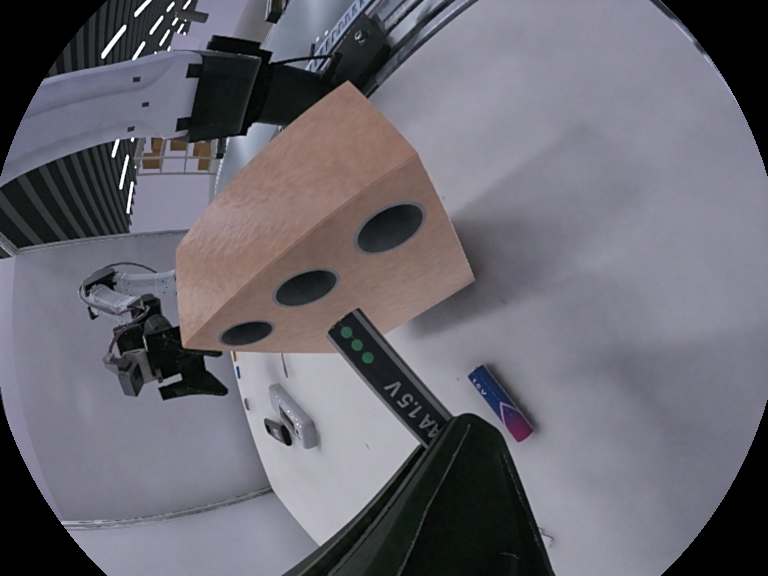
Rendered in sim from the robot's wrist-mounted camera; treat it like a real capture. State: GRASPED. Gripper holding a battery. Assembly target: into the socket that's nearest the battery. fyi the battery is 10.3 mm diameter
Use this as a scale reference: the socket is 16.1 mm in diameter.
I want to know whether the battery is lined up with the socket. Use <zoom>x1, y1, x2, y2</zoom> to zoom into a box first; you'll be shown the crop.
<zoom>220, 160, 580, 520</zoom>
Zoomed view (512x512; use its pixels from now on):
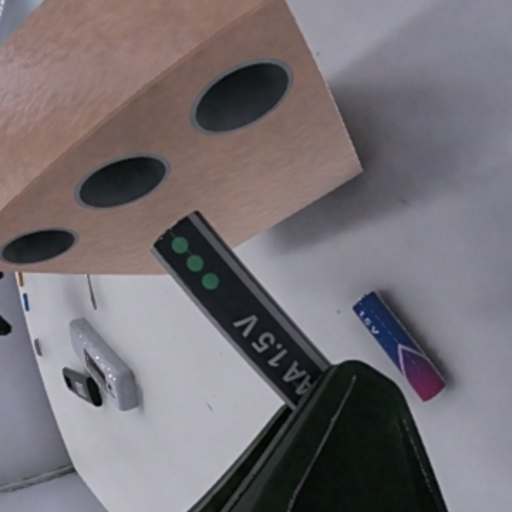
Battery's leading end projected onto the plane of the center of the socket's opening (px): [149, 170]
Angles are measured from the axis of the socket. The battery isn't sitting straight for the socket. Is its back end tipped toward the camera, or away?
Away
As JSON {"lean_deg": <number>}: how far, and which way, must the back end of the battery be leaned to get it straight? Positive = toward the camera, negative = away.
{"lean_deg": 11}
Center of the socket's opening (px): [123, 184]
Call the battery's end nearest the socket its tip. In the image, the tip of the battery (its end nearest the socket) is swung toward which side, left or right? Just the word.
left
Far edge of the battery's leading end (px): [171, 233]
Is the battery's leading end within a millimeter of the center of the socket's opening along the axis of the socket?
No
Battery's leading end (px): [172, 228]
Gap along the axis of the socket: 11 mm
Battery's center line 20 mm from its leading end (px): [252, 322]
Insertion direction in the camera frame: [-0.41, -0.83, 0.37]
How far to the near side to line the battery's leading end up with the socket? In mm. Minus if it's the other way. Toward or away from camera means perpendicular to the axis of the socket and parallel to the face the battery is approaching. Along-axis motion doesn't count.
-1
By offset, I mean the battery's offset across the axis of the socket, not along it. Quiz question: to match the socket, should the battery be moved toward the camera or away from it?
Away from it
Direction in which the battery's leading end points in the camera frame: [-0.65, -0.75, 0.12]
